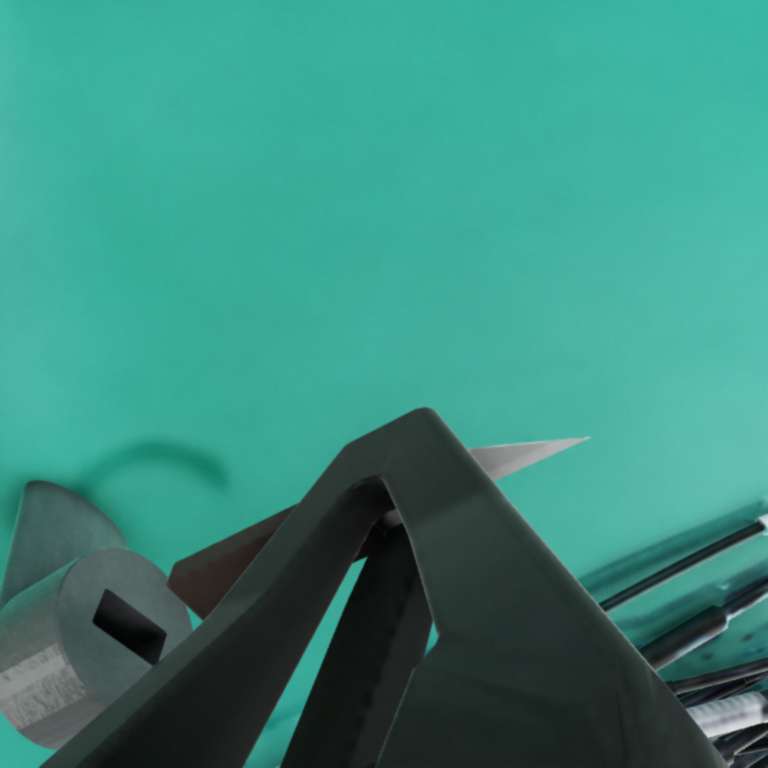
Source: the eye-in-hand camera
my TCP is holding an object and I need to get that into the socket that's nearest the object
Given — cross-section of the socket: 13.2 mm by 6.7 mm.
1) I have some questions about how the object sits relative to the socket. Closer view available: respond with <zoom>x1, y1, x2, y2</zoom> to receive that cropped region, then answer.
<zoom>50, 480, 300, 730</zoom>
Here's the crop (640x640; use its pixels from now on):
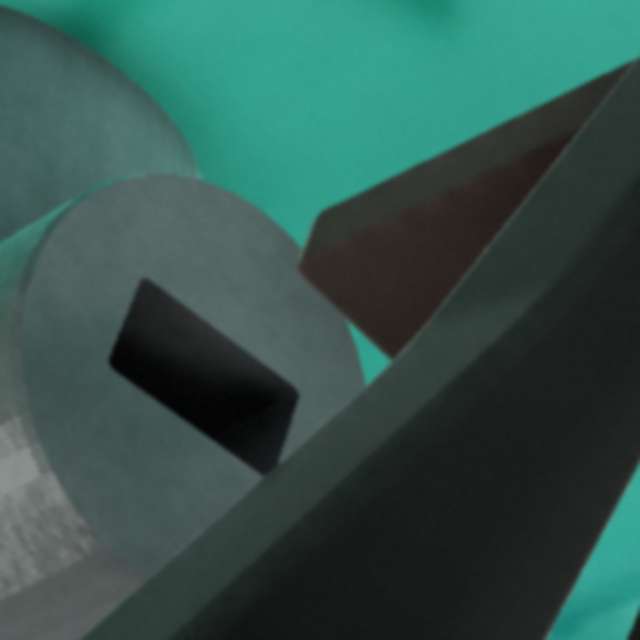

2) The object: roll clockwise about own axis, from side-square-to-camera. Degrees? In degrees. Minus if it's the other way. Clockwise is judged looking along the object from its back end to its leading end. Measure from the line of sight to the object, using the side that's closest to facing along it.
-35

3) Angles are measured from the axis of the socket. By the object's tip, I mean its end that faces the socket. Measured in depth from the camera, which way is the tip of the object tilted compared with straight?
Toward the camera

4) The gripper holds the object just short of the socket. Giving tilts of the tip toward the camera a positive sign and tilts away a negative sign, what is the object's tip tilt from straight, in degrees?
+3°

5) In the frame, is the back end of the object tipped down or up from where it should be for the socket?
down
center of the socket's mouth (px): (207, 378)
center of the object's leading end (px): (351, 300)
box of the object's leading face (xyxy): [282, 220, 416, 380]
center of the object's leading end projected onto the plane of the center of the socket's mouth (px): (203, 378)
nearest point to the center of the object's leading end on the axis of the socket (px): (355, 300)
